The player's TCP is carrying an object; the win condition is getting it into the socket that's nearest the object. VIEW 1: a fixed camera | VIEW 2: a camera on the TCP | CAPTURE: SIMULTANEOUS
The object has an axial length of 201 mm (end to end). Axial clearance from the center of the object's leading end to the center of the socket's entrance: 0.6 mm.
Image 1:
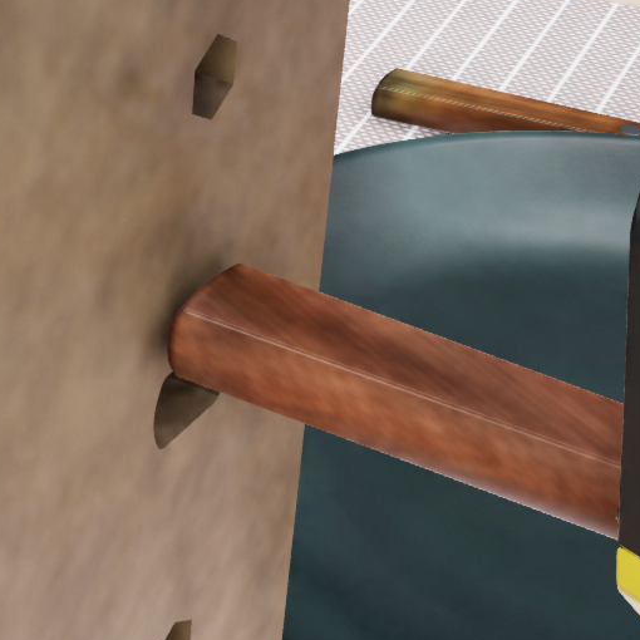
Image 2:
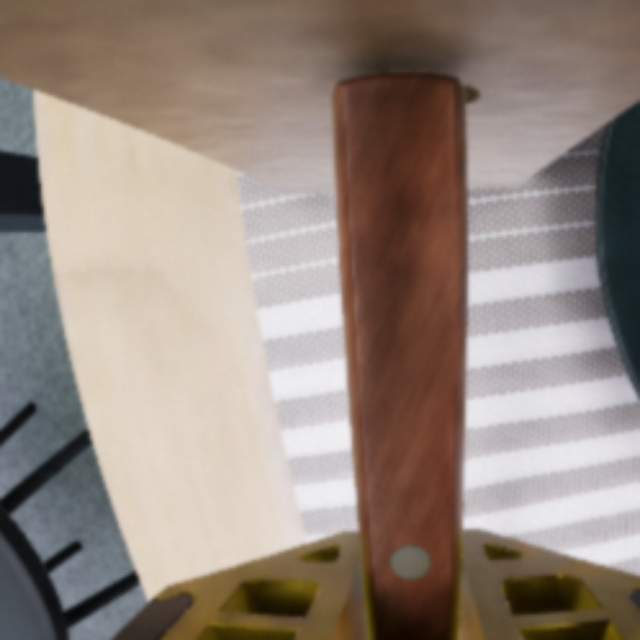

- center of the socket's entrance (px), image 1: (191, 389)
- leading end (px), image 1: (191, 312)
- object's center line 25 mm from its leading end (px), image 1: (383, 382)
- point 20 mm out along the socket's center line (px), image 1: (339, 445)
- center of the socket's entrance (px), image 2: (419, 96)
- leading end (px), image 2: (397, 74)
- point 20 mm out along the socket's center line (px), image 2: (423, 229)
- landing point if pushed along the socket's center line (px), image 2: (397, 70)
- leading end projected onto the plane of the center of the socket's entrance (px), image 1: (186, 311)
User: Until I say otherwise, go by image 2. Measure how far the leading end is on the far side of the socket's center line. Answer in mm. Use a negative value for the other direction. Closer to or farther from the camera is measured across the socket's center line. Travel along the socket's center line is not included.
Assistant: -12
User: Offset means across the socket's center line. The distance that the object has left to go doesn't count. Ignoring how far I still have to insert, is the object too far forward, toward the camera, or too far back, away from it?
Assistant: It's too far forward.
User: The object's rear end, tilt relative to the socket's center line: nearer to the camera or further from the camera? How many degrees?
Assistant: 0°
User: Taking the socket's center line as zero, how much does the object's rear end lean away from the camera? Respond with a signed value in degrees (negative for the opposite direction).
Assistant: 0
